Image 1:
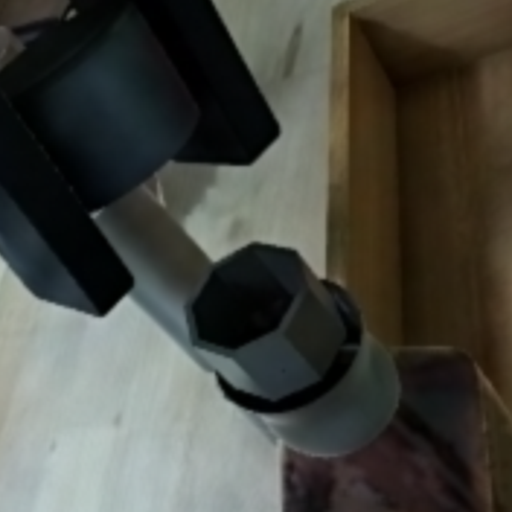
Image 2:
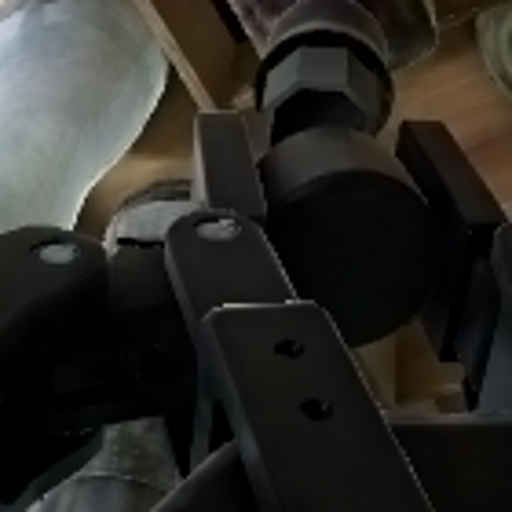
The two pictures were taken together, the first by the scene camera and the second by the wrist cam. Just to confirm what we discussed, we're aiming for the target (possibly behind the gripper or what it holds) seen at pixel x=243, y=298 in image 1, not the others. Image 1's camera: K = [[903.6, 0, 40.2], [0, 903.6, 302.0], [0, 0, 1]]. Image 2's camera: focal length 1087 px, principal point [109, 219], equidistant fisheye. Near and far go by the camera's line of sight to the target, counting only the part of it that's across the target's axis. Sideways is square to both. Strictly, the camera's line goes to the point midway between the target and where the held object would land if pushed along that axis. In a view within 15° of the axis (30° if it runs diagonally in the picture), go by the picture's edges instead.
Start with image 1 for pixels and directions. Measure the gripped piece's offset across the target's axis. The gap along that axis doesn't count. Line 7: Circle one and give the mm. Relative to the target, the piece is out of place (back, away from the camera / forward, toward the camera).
Back, away from the camera, 6 mm

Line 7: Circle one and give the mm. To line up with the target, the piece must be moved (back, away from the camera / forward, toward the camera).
Forward, toward the camera, 6 mm

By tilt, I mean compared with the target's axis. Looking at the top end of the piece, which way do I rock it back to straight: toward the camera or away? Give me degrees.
Toward the camera, 15°
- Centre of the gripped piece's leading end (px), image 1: [118, 160]
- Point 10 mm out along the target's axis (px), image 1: [212, 263]
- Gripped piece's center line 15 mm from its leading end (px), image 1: [58, 75]
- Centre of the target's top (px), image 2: [318, 134]
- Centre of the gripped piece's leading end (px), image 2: [325, 211]
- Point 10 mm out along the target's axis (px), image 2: [315, 164]
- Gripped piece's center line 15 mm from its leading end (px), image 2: [344, 256]
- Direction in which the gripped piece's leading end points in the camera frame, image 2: [0.00, -0.42, 0.91]
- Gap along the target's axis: 32 mm
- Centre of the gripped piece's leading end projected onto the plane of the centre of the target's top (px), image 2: [333, 108]
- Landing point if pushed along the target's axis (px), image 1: [225, 279]
